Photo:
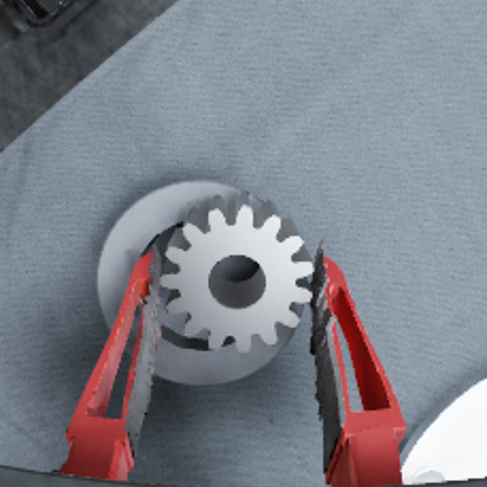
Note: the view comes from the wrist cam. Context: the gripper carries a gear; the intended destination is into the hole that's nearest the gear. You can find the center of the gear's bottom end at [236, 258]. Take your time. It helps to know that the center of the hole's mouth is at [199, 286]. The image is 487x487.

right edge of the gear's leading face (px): [304, 258]
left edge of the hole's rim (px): [133, 285]
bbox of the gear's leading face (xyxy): [168, 192, 304, 322]
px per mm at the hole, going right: 3.1
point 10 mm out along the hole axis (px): [197, 291]
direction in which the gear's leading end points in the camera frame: [0.01, -0.06, 1.00]

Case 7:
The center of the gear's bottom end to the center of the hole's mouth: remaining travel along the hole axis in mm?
Hard to tell when looking along the axis: about 3 to 23 mm. A side view would help.
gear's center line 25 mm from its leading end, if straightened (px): [236, 269]
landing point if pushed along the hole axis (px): [237, 256]
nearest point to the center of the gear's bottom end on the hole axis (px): [198, 289]

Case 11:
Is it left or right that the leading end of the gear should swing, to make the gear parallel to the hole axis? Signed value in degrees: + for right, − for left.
+1

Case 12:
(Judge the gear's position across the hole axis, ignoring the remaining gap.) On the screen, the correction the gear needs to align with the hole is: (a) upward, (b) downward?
(b) downward

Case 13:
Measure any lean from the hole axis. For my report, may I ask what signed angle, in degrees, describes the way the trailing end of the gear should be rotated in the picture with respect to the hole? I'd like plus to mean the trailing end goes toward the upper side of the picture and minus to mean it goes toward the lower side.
+8°
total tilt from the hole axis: 8 degrees
